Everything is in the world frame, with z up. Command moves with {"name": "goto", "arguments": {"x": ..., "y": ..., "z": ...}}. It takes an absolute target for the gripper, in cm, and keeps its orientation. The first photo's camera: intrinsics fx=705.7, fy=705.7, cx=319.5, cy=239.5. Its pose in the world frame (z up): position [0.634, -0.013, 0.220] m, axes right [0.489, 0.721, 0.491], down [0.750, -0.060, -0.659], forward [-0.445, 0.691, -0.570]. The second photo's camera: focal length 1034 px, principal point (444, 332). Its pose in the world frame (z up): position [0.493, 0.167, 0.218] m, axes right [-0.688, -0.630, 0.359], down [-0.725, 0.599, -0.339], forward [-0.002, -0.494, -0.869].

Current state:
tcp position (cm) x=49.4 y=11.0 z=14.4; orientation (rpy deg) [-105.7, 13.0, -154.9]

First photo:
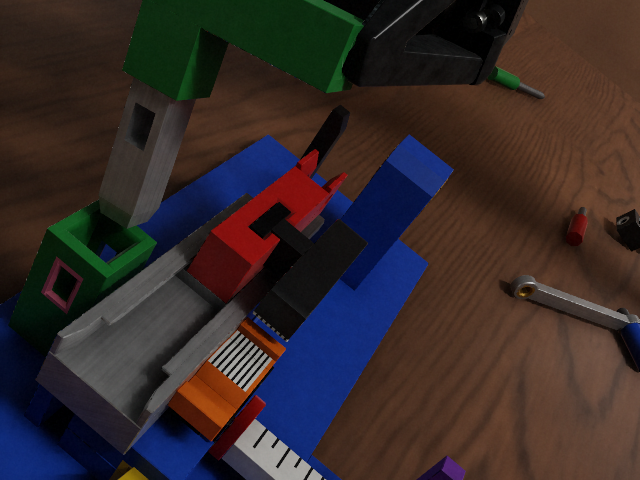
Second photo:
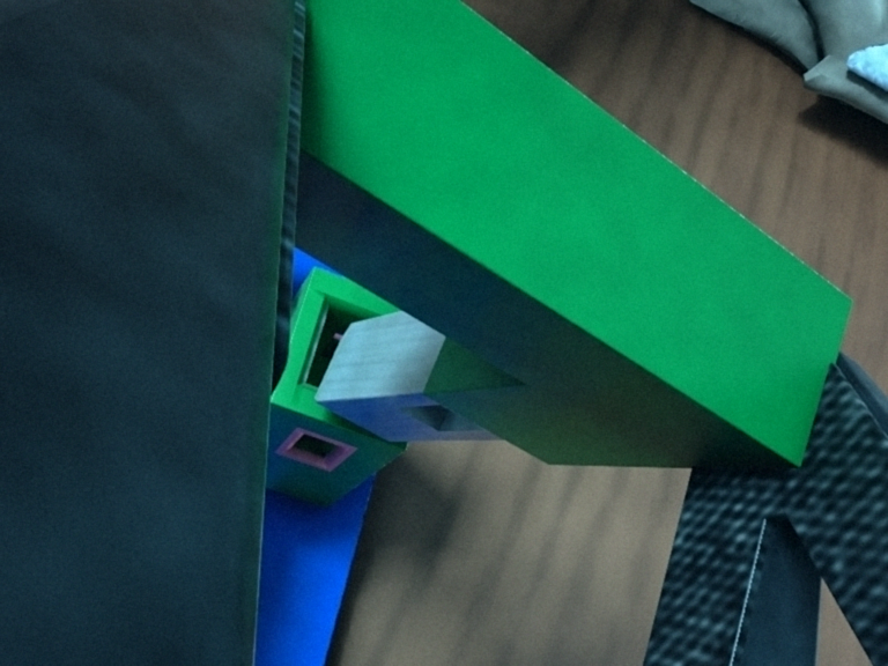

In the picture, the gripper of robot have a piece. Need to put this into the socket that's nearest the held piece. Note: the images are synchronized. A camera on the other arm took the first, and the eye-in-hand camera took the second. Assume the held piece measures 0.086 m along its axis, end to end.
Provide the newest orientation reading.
[-105.7, 13.0, -154.9]

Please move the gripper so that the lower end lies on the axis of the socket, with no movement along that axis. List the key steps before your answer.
Now at x=49.4 y=11.0 z=14.4
Move by x=0.3 y=-0.6 z=0.0
x: 49.4 + 0.3 = 49.7
y: 11.0 - 0.6 = 10.4
z: 14.4 + 0.0 = 14.4
Final answer: {"name": "goto", "arguments": {"x": 49.7, "y": 10.4, "z": 14.4}}

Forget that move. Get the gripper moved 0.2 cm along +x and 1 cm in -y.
{"name": "goto", "arguments": {"x": 49.6, "y": 10.0, "z": 14.4}}
